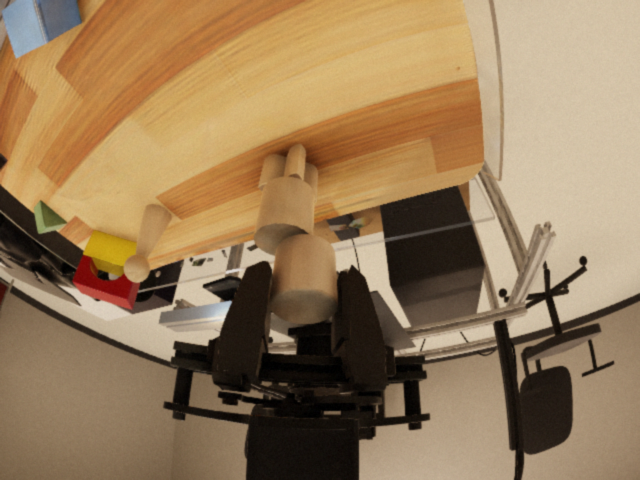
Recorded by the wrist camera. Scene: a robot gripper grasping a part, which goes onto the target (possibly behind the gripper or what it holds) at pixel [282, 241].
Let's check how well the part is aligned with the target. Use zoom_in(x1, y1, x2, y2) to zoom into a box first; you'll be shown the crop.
zoom_in(250, 230, 410, 390)
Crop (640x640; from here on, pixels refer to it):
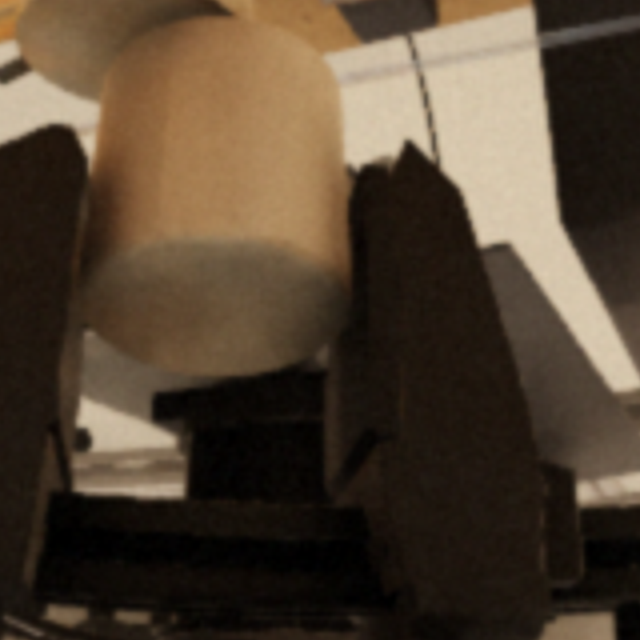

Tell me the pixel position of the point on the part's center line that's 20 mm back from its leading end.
[216, 232]

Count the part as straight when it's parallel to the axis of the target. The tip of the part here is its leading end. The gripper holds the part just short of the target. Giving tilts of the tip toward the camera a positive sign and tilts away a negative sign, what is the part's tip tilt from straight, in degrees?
-11°

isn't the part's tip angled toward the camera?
no

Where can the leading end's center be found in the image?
[222, 98]

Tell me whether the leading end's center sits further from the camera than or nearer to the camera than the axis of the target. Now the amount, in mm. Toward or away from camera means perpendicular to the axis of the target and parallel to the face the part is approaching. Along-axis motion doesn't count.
4.1 mm further

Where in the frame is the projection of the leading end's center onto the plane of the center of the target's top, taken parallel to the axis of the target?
[223, 73]

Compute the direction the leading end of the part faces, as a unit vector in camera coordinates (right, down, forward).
[0.00, -0.70, 0.72]

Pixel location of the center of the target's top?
[131, 47]

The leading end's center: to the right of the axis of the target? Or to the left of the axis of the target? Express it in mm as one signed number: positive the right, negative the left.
+11.3

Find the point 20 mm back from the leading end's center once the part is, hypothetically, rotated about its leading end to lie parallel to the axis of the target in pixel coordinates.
[214, 249]
